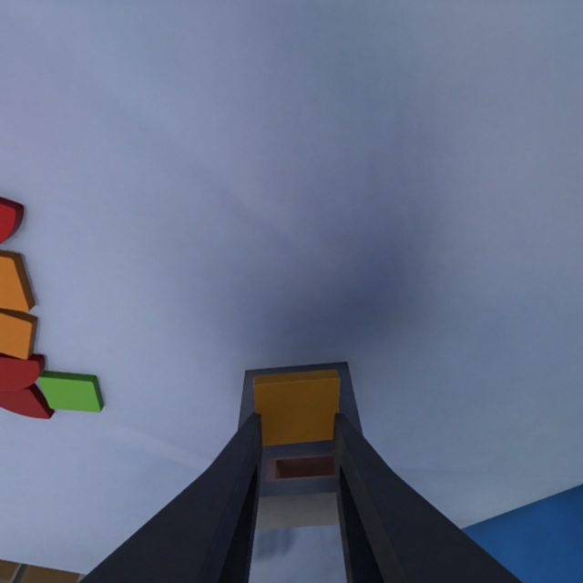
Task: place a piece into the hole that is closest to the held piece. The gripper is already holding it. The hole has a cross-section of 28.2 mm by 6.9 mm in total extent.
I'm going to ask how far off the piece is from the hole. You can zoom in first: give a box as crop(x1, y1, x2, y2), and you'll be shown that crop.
crop(210, 360, 380, 530)
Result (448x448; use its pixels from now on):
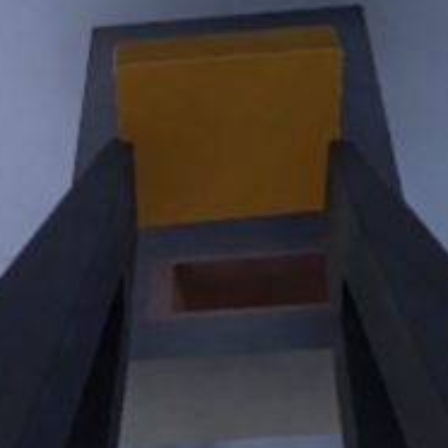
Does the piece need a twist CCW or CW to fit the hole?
It needs a 5° twist CW.
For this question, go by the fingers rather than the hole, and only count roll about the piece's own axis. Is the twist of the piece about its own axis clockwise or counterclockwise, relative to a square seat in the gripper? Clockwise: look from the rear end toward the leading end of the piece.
Counterclockwise
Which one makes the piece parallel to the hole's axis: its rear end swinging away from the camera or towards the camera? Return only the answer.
Towards
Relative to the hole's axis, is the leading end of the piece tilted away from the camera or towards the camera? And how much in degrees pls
Towards, 9°
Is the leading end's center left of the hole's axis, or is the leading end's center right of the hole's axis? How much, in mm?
Left, 3.7 mm
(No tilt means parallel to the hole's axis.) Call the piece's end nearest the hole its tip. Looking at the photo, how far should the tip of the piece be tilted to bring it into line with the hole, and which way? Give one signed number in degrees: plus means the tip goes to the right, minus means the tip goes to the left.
6°
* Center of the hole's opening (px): (270, 280)
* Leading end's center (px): (230, 203)
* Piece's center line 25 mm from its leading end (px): (227, 51)
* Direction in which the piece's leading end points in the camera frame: [0.02, 0.90, 0.43]
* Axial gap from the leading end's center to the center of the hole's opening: 21.3 mm
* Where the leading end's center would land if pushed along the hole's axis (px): (244, 285)
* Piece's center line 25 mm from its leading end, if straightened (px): (209, 80)
